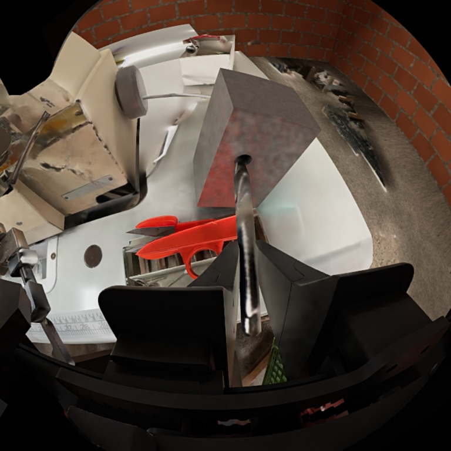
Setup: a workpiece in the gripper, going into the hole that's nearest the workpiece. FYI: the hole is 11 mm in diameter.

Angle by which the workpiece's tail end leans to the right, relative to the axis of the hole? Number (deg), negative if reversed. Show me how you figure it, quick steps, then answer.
Leading end at [240, 163]
50 mm back along its center line: [246, 238]
If it were straight, that would be at [256, 236]
The difference has a component of 10.7 px to the left
At about 1.87 px/mm, that's 10.7 / 1.87 = 5.7 mm
Its tail end leans asin(5.7 / 50) = 7° that way, so its leading end points to the right
Answer: -7
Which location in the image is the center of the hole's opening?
[243, 160]
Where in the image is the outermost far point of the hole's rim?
[244, 165]
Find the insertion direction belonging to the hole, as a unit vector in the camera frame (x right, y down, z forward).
[-0.14, -0.91, 0.39]
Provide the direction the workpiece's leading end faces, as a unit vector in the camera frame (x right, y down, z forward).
[-0.03, -0.93, 0.36]
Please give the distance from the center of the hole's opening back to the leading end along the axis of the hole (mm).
2.3 mm
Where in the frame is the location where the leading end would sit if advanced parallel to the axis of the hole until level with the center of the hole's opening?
[239, 161]
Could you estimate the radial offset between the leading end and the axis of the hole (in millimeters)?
2.8 mm
